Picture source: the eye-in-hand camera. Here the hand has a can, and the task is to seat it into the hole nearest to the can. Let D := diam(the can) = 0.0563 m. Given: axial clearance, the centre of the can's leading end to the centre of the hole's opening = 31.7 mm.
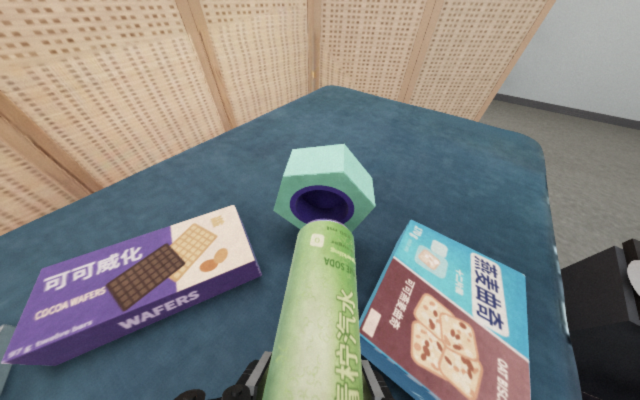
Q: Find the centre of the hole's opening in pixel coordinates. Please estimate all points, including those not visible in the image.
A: (321, 209)
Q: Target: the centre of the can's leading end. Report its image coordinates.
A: (325, 234)
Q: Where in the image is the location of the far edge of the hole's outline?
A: (320, 224)
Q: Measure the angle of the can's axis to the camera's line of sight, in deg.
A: 51°
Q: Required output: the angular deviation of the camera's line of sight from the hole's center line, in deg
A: 50°
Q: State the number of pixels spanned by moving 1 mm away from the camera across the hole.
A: 0.6
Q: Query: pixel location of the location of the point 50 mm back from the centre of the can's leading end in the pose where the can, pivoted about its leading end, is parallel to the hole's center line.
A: (321, 284)
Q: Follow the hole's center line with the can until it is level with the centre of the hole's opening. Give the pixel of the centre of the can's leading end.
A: (328, 211)
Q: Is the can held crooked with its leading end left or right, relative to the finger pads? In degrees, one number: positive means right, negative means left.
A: 1
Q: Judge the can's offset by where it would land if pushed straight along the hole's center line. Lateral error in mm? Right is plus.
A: 8 mm
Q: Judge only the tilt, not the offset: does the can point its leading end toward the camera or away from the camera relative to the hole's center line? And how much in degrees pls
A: Away, 6°
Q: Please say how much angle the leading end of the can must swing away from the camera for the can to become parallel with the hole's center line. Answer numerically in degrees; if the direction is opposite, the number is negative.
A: -6
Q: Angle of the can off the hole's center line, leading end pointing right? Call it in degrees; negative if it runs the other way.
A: -1
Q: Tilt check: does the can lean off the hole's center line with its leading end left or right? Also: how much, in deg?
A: Left, 1°
